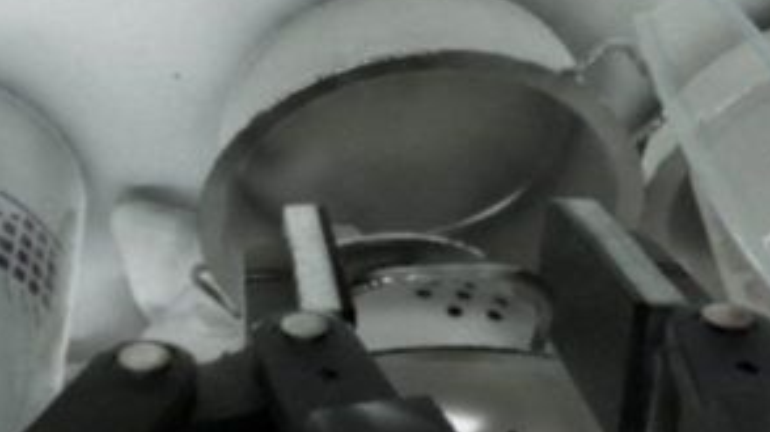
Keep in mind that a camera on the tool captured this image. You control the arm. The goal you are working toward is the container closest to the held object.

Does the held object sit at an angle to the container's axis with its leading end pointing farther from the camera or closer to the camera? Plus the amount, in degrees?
6 degrees closer
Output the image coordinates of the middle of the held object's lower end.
x=379, y=314
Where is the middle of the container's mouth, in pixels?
x=416, y=227
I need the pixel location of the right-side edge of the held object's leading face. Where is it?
x=513, y=297
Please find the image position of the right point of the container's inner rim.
x=622, y=198
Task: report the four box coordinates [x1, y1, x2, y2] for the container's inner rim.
[219, 70, 621, 350]
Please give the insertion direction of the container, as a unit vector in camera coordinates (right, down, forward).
[0.02, -0.68, 0.73]
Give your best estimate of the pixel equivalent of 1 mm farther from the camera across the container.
3.0
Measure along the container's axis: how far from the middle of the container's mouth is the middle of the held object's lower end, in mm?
23.1 mm
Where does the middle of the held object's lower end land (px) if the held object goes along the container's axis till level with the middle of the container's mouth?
x=368, y=236
